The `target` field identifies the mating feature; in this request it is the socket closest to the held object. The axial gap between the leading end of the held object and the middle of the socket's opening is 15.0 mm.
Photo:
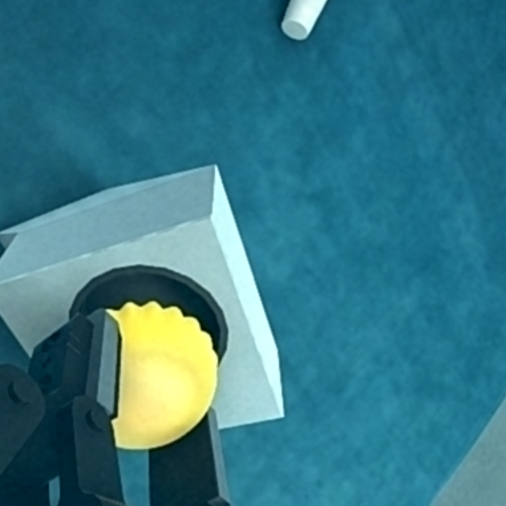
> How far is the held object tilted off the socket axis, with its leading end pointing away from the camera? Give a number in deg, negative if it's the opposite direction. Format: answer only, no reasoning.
+11
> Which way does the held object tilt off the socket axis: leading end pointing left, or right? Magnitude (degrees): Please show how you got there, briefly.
Leading end at (138, 365)
20 mm back along its center line: (148, 404)
If it were straight, that would be at (127, 412)
The difference has a component of 18.2 px right
At about 3.62 px/mm, that's 18.2 / 3.62 = 5.0 mm
Its back end leans asin(5.0 / 20) = 14° that way, so its leading end points left
Final answer: left, 14 degrees
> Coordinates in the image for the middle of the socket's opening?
(147, 335)
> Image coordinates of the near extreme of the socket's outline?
(160, 274)
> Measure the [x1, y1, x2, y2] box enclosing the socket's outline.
[76, 273, 219, 387]
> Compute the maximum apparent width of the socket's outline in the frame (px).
146 px
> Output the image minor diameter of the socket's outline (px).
113 px
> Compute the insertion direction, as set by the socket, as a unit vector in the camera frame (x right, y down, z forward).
[0.09, -0.64, 0.76]
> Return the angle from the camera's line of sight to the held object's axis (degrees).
34 degrees
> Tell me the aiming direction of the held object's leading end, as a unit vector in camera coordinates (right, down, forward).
[-0.19, -0.53, 0.83]
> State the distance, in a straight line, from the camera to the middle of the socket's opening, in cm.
17.1 cm
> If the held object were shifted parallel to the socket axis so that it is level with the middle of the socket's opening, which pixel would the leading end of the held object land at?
(144, 335)
